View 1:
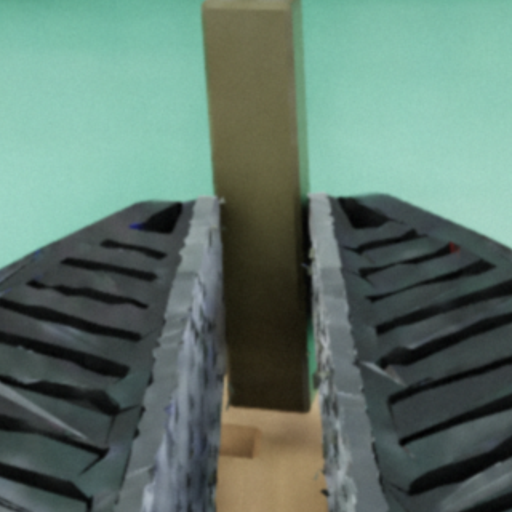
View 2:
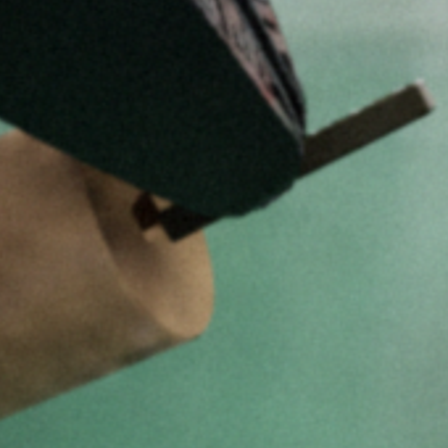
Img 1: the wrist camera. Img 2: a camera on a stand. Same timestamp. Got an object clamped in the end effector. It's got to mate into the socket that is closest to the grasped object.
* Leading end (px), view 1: (274, 401)
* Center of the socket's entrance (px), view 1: (213, 438)
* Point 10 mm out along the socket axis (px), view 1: (226, 312)
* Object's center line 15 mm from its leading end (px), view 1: (263, 209)
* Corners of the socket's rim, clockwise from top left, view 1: (169, 417), (262, 427), (259, 459), (162, 449)
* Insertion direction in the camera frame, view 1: [-0.11, 0.94, 0.32]
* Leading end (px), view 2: (168, 225)
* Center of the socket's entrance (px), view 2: (147, 215)
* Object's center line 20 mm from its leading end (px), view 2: (340, 138)
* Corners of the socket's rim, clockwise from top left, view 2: (145, 186), (165, 221), (149, 245), (130, 209)
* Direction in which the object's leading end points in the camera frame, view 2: [-0.89, 0.45, 0.07]
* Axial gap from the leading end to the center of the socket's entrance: 3.1 mm
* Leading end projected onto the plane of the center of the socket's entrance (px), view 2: (142, 236)
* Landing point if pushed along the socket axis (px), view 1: (269, 438)

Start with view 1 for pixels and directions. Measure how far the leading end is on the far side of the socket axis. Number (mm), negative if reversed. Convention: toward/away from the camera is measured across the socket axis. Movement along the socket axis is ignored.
0.8

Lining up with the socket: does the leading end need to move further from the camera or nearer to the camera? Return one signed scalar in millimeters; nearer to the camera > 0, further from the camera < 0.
0.8

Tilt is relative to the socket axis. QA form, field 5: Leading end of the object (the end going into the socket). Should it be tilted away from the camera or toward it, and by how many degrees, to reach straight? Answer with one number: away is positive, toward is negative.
-1.7°

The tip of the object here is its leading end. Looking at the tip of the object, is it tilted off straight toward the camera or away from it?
Away

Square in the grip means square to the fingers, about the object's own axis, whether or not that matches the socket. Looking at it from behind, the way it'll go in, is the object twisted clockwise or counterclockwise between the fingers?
clockwise

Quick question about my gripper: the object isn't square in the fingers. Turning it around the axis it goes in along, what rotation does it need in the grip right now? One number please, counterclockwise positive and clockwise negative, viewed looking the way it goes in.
13.5°

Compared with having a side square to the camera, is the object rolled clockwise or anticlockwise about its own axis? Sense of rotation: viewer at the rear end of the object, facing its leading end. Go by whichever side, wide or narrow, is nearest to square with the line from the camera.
Clockwise

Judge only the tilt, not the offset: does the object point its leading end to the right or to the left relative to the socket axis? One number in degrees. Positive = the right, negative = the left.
8.5

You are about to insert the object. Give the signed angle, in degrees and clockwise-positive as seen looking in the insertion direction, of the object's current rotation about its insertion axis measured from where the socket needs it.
+11.2°

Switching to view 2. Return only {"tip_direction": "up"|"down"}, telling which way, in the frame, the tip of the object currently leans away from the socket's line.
{"tip_direction": "down"}

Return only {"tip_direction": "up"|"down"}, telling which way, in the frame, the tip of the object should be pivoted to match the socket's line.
{"tip_direction": "up"}
